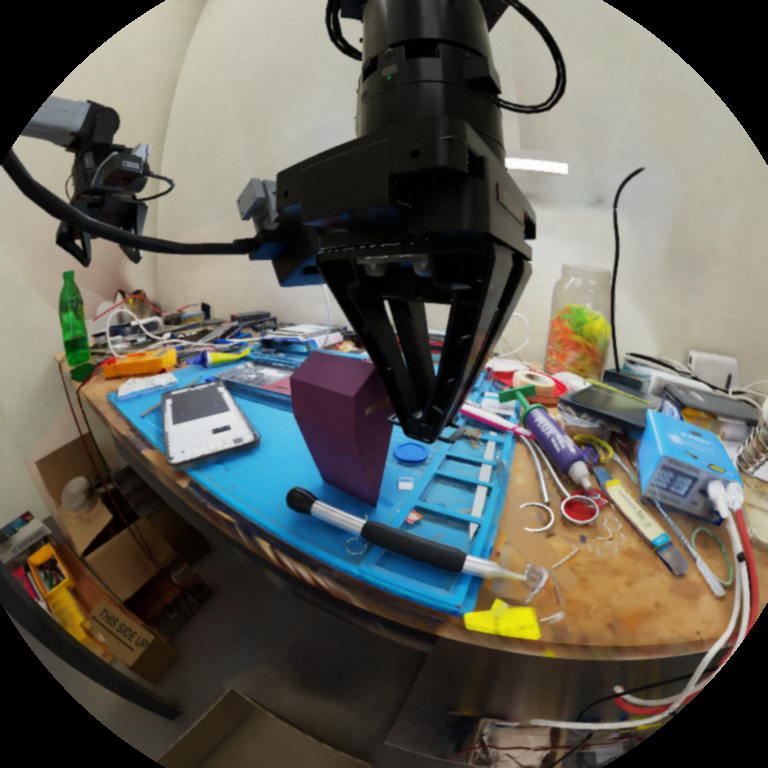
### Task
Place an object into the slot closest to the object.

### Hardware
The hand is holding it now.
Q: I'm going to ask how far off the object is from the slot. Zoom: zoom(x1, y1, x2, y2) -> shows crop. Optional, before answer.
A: zoom(330, 300, 500, 470)
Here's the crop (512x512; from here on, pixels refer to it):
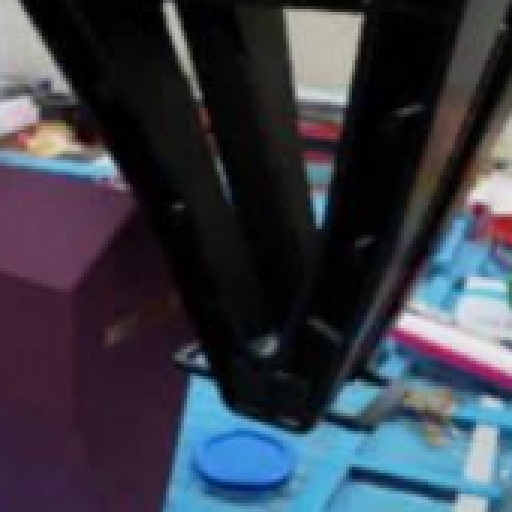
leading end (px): [195, 346]
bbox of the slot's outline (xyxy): [111, 294, 172, 343]
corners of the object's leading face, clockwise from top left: [169, 357], [219, 327], [219, 335], [169, 366]
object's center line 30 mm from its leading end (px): [373, 403]
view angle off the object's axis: 61°
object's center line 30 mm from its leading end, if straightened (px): [375, 400]
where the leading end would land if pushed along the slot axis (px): [152, 333]
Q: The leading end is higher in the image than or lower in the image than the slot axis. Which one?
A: lower
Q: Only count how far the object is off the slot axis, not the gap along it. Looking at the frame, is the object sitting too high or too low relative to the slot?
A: Too low
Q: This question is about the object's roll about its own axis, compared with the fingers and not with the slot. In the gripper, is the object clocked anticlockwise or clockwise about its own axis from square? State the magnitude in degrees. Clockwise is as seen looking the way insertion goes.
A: clockwise, 1°
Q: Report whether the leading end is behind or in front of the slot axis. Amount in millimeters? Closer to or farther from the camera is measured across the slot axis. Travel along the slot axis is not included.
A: behind, 4.1 mm
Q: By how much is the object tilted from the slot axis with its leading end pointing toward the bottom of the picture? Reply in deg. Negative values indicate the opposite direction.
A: -1
